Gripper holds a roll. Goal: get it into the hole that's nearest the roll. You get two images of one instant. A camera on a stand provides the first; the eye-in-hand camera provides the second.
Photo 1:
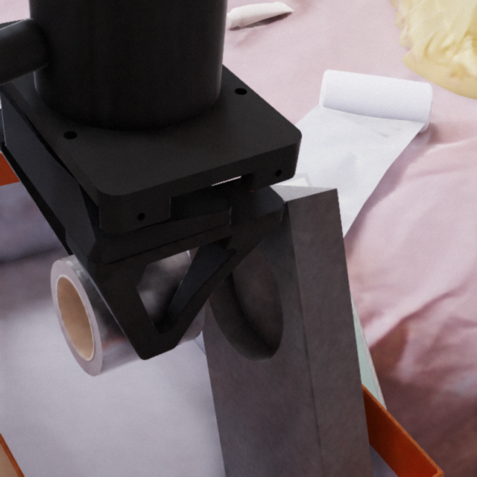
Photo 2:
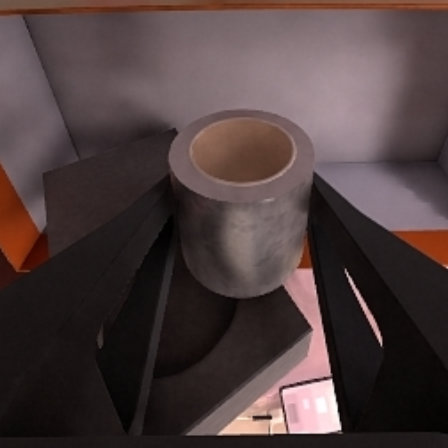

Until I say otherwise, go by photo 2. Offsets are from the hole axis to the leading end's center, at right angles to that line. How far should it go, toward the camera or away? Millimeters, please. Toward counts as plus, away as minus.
+6 mm
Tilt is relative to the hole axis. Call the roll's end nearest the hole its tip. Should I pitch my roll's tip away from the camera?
Yes.
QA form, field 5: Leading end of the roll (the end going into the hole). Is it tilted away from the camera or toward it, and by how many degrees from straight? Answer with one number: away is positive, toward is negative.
-3°
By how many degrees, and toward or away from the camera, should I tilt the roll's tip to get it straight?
3 degrees, away from the camera.
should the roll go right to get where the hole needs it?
no
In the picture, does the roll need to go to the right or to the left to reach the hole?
It needs to go to the left.
